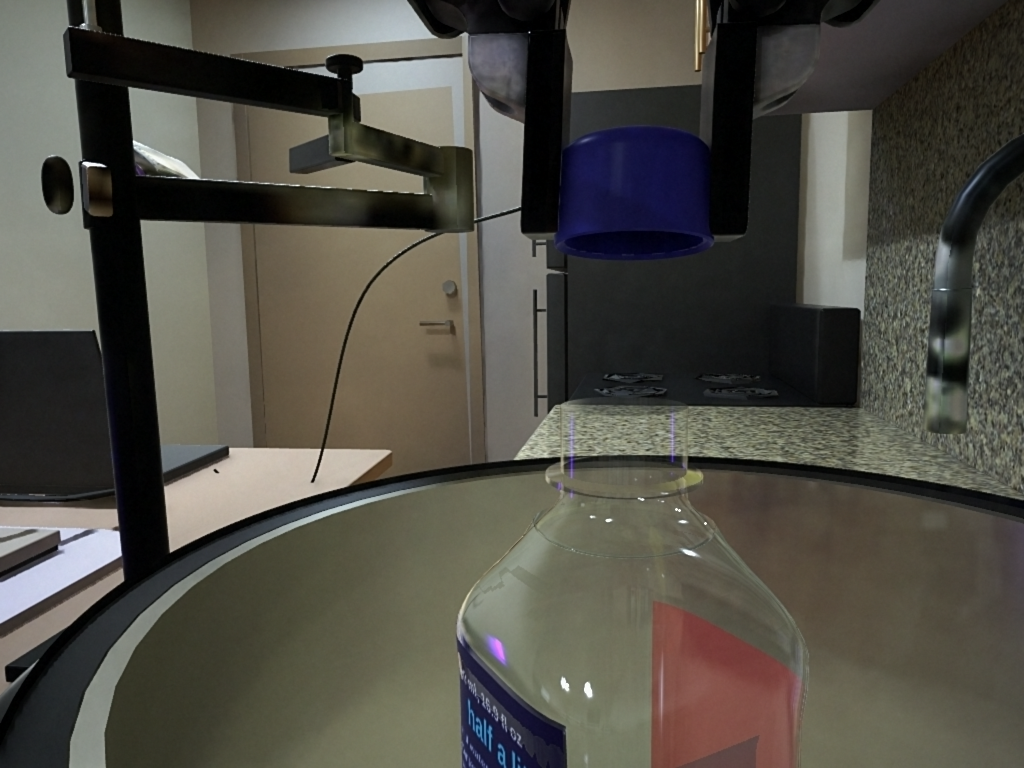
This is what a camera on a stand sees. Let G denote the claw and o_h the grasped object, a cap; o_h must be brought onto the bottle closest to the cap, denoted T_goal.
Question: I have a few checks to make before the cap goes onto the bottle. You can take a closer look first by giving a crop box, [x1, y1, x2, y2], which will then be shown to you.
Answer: [350, 70, 840, 560]
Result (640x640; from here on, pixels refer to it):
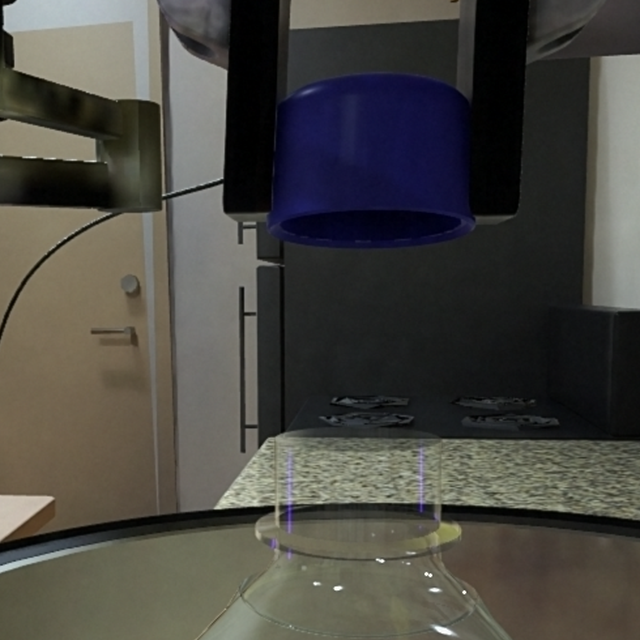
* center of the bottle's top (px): (357, 438)
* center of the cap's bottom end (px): (369, 231)
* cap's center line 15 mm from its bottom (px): (370, 132)
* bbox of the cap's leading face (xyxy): [266, 209, 475, 249]
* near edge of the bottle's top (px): (356, 452)
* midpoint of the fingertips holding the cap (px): (366, 220)
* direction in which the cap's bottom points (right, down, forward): [-0.02, 1.00, -0.01]
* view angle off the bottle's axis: 81 degrees

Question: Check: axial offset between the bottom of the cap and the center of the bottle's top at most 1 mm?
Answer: no
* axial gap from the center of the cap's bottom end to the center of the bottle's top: 31.5 mm
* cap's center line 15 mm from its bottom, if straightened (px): (369, 129)
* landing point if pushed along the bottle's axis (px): (368, 436)

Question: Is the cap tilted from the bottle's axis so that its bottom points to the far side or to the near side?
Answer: near side

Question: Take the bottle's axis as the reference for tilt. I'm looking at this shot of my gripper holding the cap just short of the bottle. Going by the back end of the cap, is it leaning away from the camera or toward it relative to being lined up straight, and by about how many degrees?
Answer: Away from the camera, 8°

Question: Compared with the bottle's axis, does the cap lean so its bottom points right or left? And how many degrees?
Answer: 1 degree left
